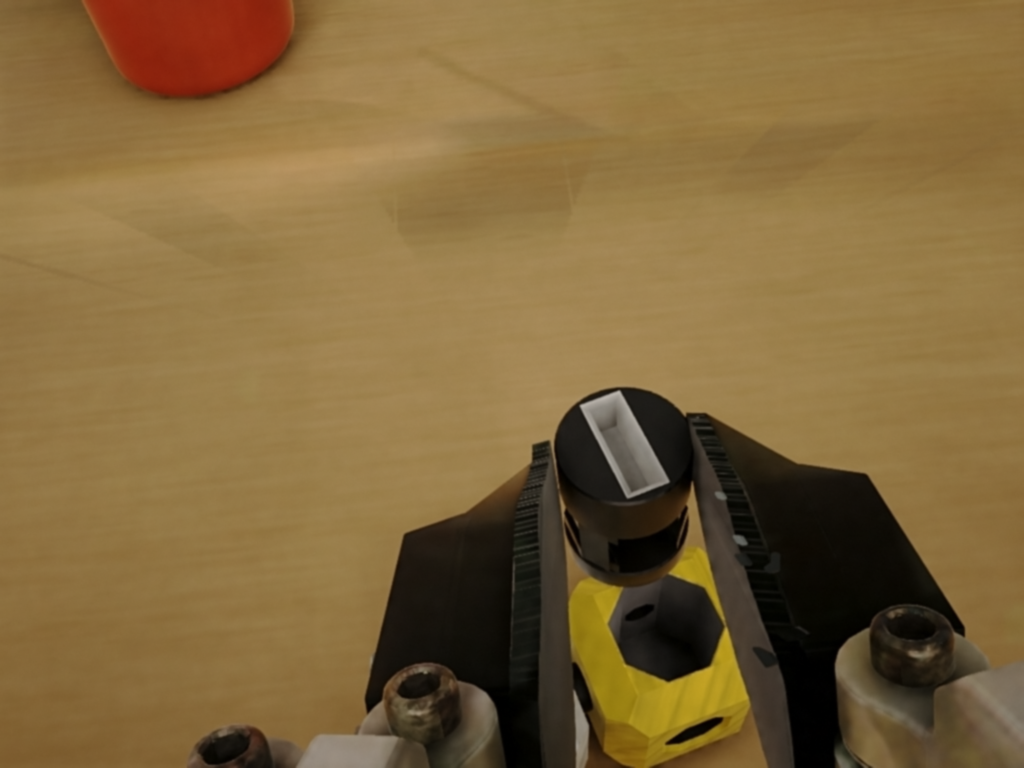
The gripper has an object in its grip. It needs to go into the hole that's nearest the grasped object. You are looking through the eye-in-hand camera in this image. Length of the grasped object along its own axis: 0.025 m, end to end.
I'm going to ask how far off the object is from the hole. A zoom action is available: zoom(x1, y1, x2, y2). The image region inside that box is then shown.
zoom(370, 328, 810, 768)
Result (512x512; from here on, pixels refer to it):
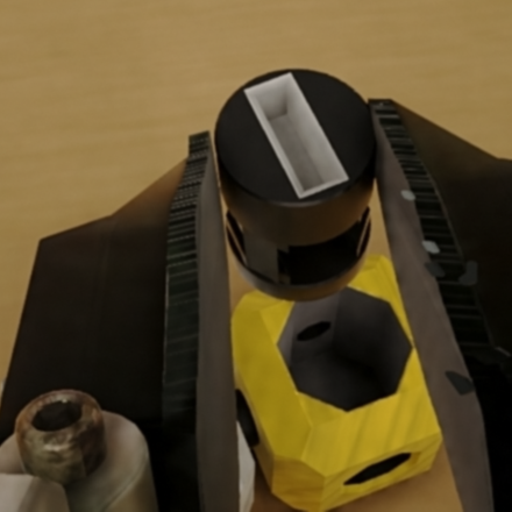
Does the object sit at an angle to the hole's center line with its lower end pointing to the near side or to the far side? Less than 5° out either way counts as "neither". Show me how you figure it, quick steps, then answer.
If it were straight, the object would be seen about 27° from end-on
It's seen about 27° from end-on
Its back end leans 27 - 27 = 0°
So: neither
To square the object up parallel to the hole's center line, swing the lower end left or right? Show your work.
Lower end at (298,243)
20 mm back along its center line: (295,159)
If it were straight, that would be at (305,158)
The difference has a component of 9.9 px left
At about 9.34 px/mm, that's 9.9 / 9.34 = 1.1 mm
Its back end leans asin(1.1 / 20) = 3° that way, so its lower end points right
So: Left
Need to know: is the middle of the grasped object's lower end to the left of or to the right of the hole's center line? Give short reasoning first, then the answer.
Lower end at (298,243), hole at (344,344)
Gap along the axis ≈ 30.4 mm
Pushed straight in, it lands at (289,341)
Its miss has a component of 54.5 px left
Scale that way ≈ 7.15 px/mm
Offset = 54.5 / 7.15 = 7.6 mm
So: Left
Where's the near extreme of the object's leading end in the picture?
(289,306)
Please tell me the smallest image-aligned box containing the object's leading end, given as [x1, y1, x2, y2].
[230, 184, 366, 306]
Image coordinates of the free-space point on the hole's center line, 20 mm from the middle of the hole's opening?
(355,283)
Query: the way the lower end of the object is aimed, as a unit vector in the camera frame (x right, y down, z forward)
[0.10, 0.57, 0.81]
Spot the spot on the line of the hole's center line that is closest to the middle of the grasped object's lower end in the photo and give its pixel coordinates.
(362,246)
